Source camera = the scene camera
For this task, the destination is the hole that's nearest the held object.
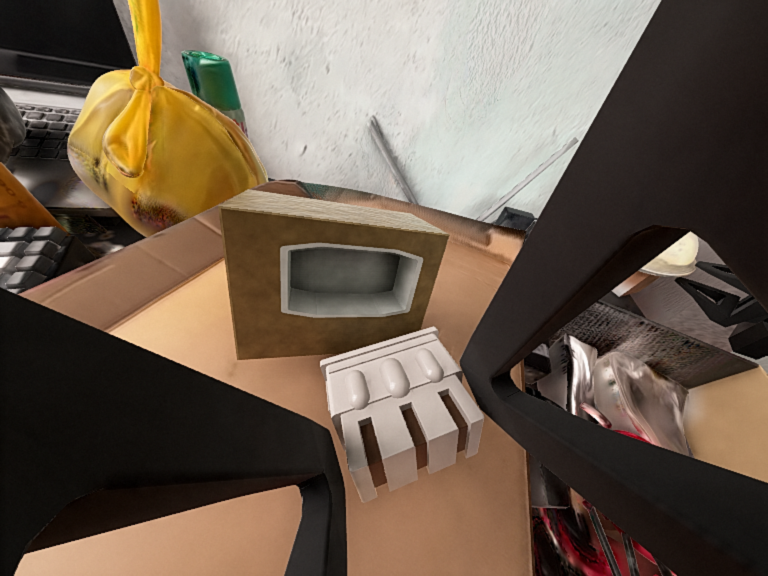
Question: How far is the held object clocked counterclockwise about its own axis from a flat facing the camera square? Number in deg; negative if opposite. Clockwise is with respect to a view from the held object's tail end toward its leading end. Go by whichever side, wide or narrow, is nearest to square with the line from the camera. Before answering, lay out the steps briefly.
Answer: Across its leading end, its midline runs from [326, 380] to [435, 345]
Square to the camera, that would run from [329, 386] to [434, 339]
So it's rolled about 9° clockwise
So: -9
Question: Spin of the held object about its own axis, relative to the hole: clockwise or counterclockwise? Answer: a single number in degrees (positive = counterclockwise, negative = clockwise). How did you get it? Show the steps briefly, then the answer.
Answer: Across its leading end, its midline runs from [326, 380] to [435, 345]
Matched to the hole, that would run from [324, 367] to [432, 357]
So it's rolled about 17° counterclockwise
So: +17
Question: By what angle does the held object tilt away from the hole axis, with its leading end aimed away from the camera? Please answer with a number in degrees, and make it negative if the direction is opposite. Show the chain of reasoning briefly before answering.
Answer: If it were straight, the held object would be seen about 49° from end-on
It's seen about 49° from end-on
Its tail end leans 49 - 49 = 0°
So: 0
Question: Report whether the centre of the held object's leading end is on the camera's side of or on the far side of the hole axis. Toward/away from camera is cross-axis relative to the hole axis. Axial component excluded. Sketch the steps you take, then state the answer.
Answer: Leading end at [383, 362], hole at [354, 284]
Gap along the axis ≈ 11.6 mm
Pushed straight in, it lands at [375, 341]
Its miss has a component of 60.7 px away from the camera
Scale that way ≈ 2.07 px/mm
Offset = 60.7 / 2.07 = 29.3 mm
So: Far side
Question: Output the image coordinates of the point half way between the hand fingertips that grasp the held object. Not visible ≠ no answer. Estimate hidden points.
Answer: [407, 418]
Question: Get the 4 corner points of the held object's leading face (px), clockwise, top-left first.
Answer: [319, 360], [435, 325], [435, 364], [332, 398]
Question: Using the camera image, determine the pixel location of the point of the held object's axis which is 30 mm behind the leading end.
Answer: [415, 443]
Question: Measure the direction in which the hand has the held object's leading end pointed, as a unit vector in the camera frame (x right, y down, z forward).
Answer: [-0.29, -0.47, 0.83]
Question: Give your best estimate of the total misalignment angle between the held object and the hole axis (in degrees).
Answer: 1 degree
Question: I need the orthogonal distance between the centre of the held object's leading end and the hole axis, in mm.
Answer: 29.3 mm
